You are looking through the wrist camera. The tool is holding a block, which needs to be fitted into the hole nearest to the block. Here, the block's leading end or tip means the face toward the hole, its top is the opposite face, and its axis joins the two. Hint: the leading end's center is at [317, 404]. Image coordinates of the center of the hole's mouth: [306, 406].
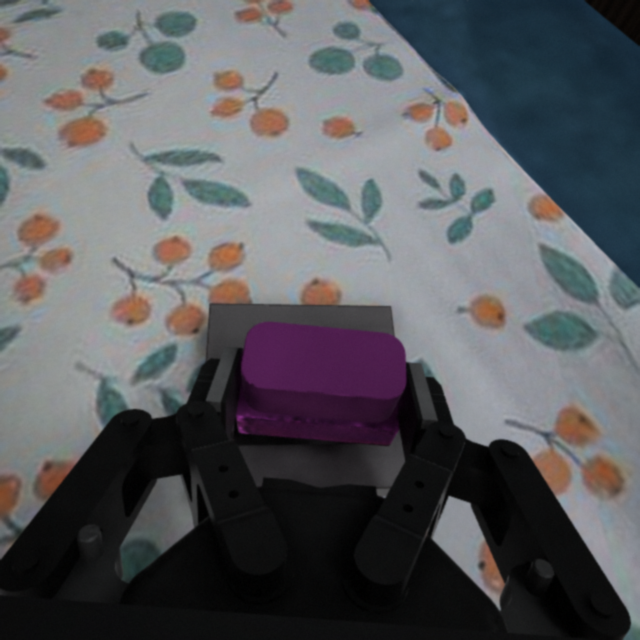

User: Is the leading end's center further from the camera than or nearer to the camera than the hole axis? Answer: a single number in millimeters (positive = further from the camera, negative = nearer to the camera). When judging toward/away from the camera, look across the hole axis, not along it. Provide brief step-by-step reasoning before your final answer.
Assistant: Leading end at [317, 404], hole at [306, 406]
Gap along the axis ≈ 13.9 mm
Pushed straight in, it lands at [314, 413]
Its miss has a component of 3.9 px nearer to the camera
Scale that way ≈ 2.11 px/mm
Offset = 3.9 / 2.11 = 1.8 mm
So: -1.8
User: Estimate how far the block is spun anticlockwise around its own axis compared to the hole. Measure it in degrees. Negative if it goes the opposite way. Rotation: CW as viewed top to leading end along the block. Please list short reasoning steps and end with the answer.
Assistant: Across its leading end, its midline runs from [243, 397] to [389, 410]
Matched to the hole, that would run from [242, 405] to [389, 403]
So it's rolled about 7° clockwise
So: -7
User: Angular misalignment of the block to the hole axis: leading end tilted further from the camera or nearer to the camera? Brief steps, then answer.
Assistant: Leading end at [317, 404]
30 mm back along its center line: [322, 372]
If it were straight, that would be at [324, 380]
The difference has a component of 6.9 px further from the camera
At about 2.45 px/mm, that's 6.9 / 2.45 = 2.8 mm
Its top leans asin(2.8 / 30) = 5° that way, so its leading end points nearer to the camera
So: Nearer
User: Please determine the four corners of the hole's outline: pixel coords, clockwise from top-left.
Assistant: [234, 371], [373, 371], [380, 443], [231, 445]
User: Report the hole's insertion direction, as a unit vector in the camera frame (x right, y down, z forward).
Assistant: [-0.10, 0.45, 0.89]
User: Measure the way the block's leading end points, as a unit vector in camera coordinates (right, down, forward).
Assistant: [-0.08, 0.54, 0.84]
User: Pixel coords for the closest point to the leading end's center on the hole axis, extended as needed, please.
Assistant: [308, 397]
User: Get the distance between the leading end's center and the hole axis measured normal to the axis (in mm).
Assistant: 4.7
